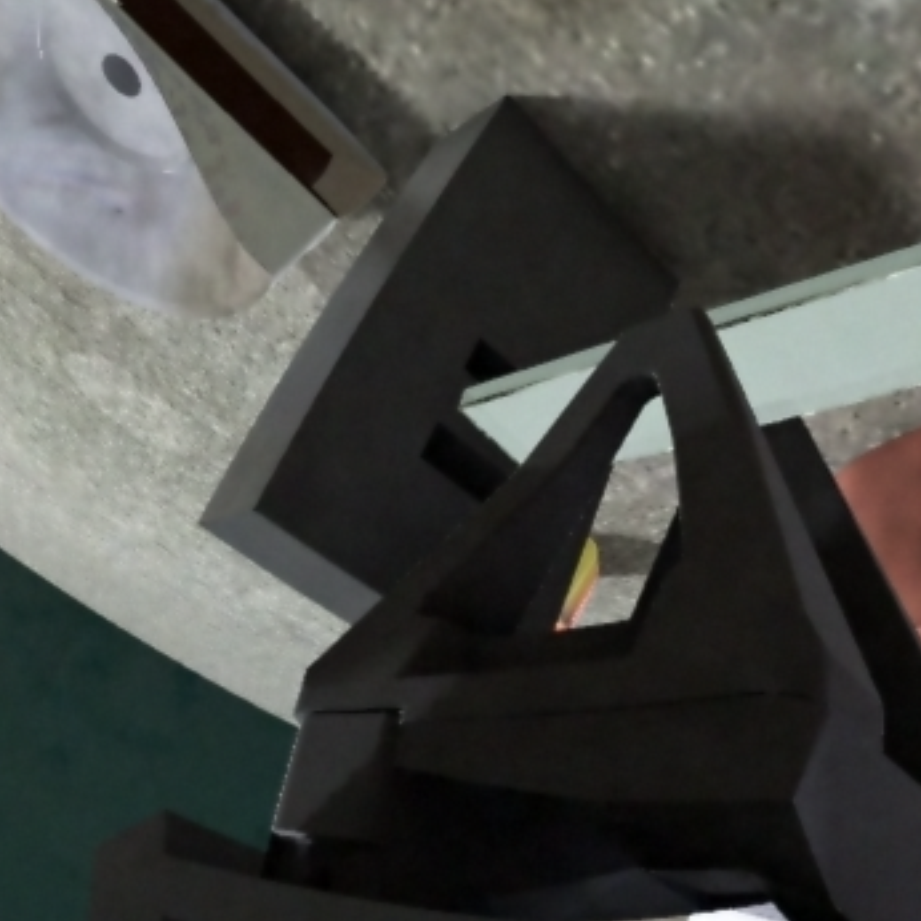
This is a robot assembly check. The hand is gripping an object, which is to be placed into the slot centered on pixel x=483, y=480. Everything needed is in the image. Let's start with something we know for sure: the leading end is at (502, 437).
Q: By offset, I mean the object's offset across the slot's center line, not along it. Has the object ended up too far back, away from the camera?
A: Yes
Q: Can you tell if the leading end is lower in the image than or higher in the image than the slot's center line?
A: higher
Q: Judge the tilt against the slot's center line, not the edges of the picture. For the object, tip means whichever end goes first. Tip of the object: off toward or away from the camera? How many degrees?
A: Toward, 13.1°
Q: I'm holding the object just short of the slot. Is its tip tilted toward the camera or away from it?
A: Toward the camera.
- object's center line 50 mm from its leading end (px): (736, 371)
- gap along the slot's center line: 5.7 mm
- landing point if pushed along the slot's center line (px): (484, 442)
